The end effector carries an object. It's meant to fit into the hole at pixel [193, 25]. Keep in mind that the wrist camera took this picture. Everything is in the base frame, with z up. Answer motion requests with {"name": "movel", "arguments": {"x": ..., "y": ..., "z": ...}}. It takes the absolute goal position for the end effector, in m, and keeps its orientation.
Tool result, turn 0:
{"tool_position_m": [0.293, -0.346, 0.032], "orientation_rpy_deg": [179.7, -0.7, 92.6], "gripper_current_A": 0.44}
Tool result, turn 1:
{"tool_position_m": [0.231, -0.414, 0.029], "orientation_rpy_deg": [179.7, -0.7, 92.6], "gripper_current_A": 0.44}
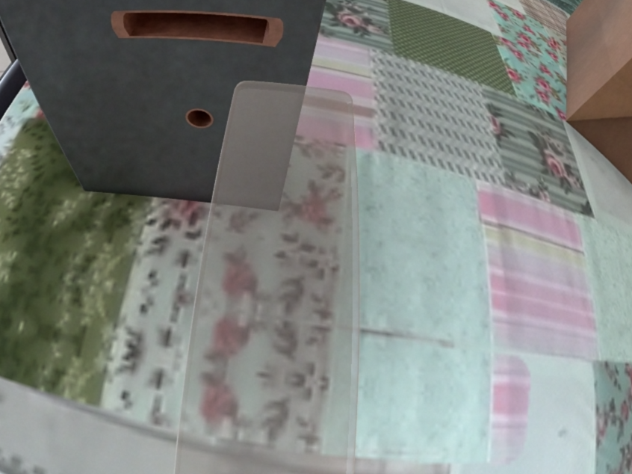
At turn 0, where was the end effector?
[0.293, -0.346, 0.032]
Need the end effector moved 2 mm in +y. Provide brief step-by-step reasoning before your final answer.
Now at [0.231, -0.414, 0.029]
Move by [0.000, 0.002, 0.000]
x: 0.231 + 0.000 = 0.231
y: -0.414 + 0.002 = -0.412
z: 0.029 + 0.000 = 0.029
Answer: {"name": "movel", "arguments": {"x": 0.231, "y": -0.412, "z": 0.029}}
